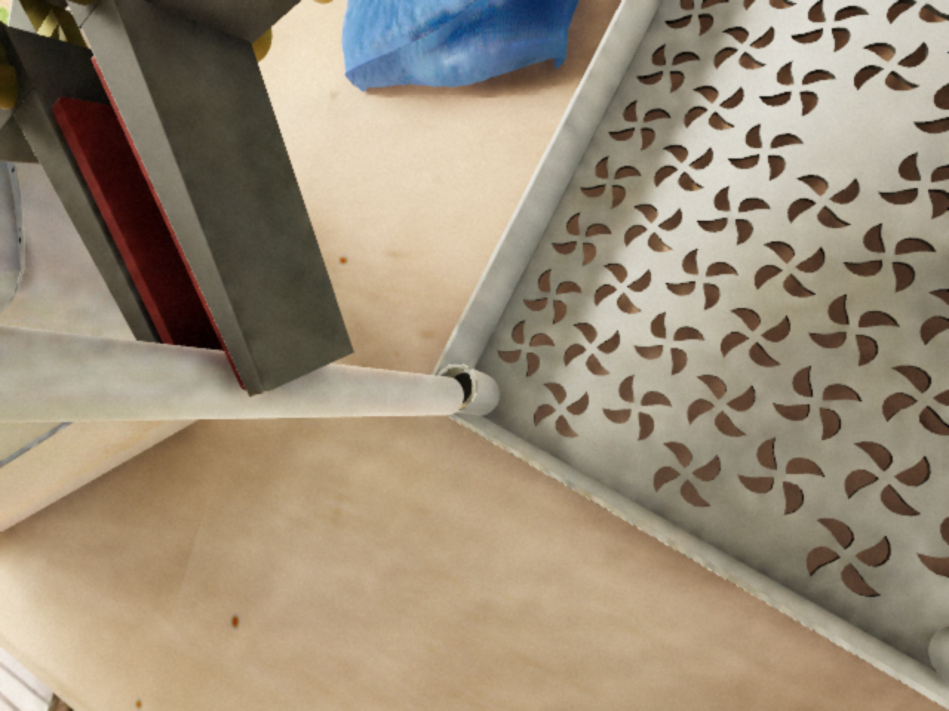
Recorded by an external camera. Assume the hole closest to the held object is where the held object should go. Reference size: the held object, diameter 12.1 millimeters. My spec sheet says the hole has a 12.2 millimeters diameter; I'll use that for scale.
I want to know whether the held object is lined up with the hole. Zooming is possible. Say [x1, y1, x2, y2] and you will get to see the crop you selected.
[340, 320, 490, 470]
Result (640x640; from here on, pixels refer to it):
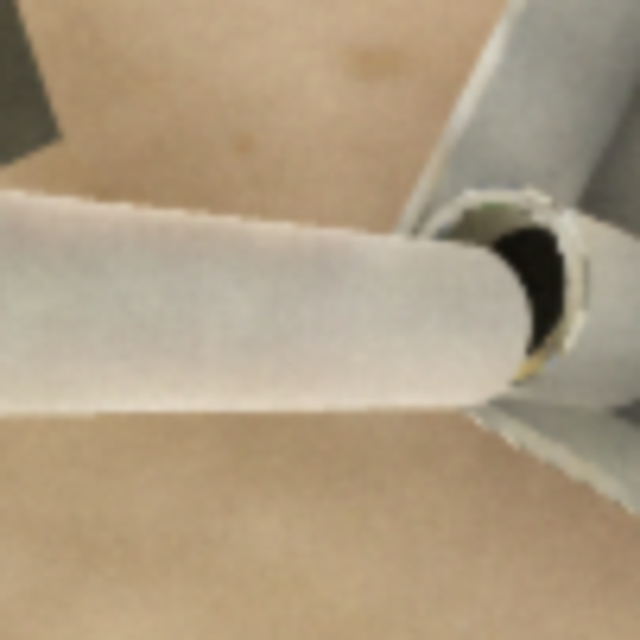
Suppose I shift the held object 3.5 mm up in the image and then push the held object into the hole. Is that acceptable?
Not yet. Tilt the held object's rear end 6.7° up in the image and 7.3° toward the camera, pivoting on its leading end. Then make that move, and guide it straight in.
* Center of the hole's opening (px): x=491, y=286
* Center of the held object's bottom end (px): x=463, y=325
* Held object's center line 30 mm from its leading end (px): x=202, y=312
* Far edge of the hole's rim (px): x=422, y=266
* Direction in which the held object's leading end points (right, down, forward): [0.49, 0.11, 0.86]
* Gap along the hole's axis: 3.2 mm
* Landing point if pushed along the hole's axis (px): x=480, y=330
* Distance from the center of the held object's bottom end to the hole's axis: 3.5 mm
